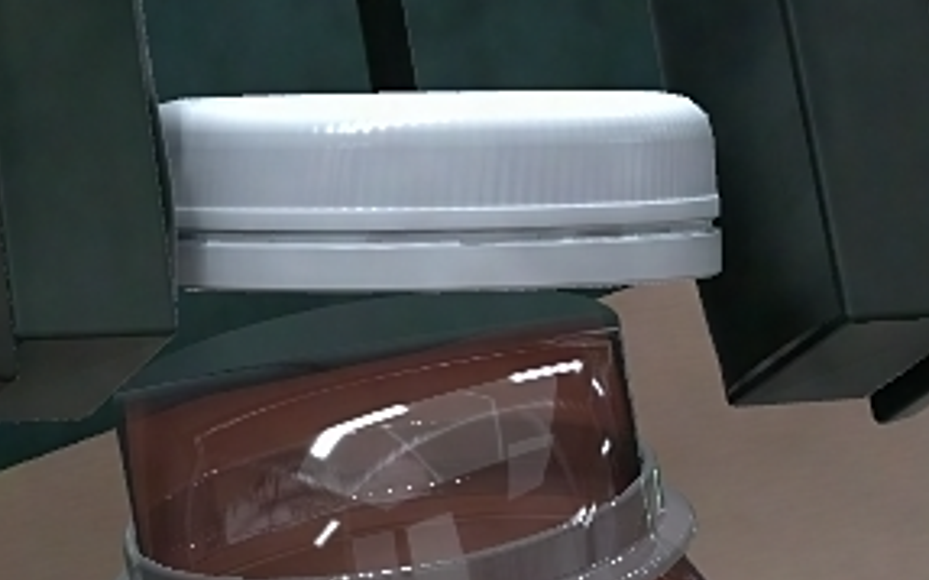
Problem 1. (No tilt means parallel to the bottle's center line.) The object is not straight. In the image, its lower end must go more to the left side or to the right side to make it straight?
right

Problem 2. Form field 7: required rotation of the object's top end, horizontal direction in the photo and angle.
Left, 8°

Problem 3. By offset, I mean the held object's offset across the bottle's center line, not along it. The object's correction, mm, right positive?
-4.8 mm

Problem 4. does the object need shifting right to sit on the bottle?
no

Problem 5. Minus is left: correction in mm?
-4.8 mm

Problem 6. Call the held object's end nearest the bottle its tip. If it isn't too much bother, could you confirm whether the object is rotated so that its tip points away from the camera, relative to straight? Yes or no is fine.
No

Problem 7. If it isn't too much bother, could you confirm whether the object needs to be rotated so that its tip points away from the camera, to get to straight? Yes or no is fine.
Yes

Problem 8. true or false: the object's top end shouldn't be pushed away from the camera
true

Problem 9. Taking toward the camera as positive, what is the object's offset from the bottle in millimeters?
4.4 mm
